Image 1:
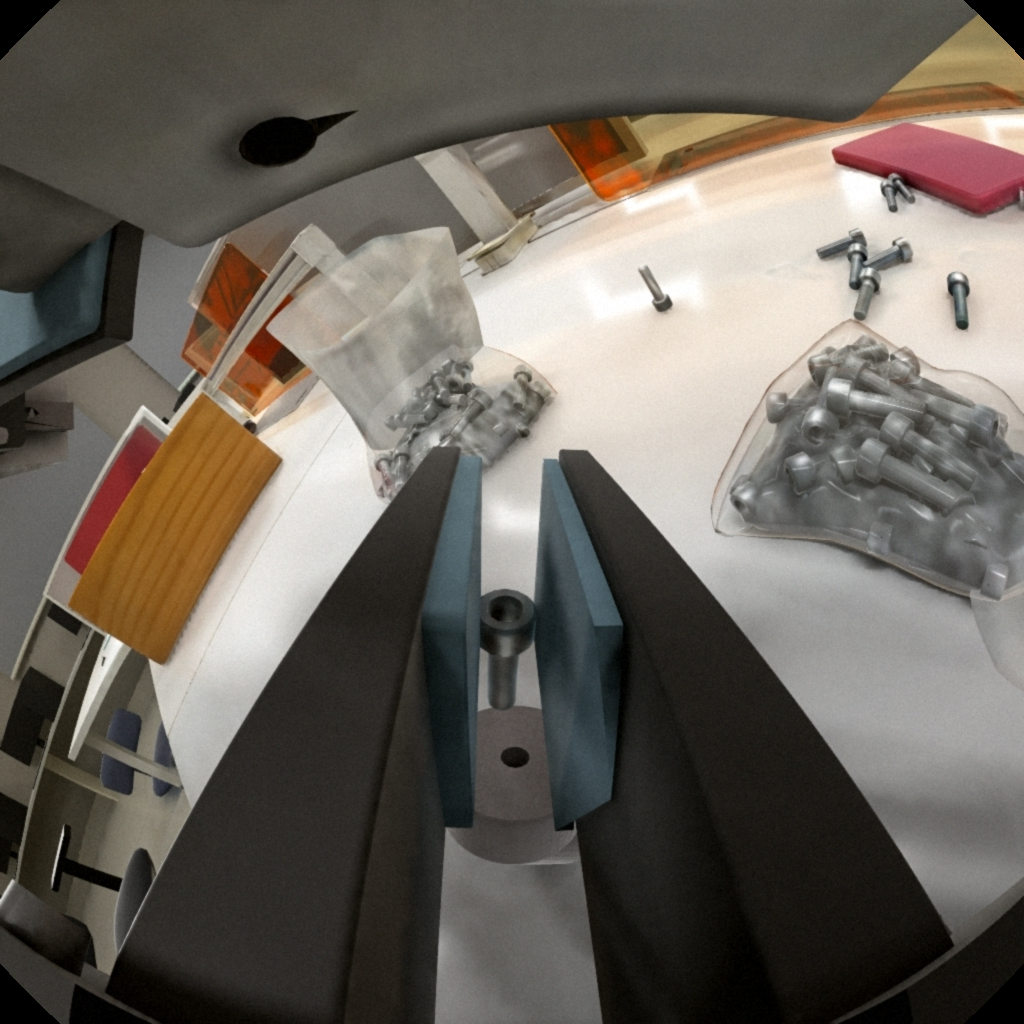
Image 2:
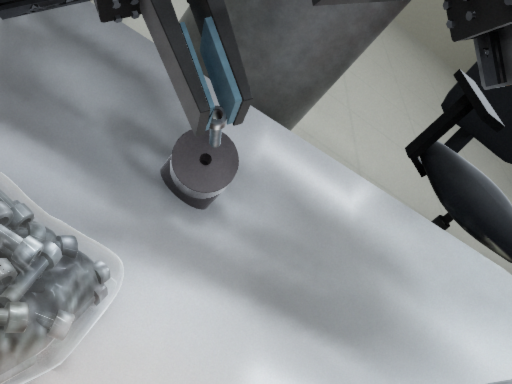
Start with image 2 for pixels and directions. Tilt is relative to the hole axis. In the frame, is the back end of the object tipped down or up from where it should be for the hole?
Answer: up
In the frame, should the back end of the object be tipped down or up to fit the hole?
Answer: down
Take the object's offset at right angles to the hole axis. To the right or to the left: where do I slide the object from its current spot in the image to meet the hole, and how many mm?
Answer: To the left, 2.3 mm
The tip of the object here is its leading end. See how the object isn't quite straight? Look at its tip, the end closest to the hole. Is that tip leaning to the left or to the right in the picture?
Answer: Right
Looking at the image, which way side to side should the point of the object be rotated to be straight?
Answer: Left
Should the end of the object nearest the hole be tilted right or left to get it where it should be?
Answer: left
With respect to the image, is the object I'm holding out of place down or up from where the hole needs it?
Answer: up
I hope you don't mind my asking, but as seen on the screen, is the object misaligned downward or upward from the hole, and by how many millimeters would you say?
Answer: Upward, 3.4 mm
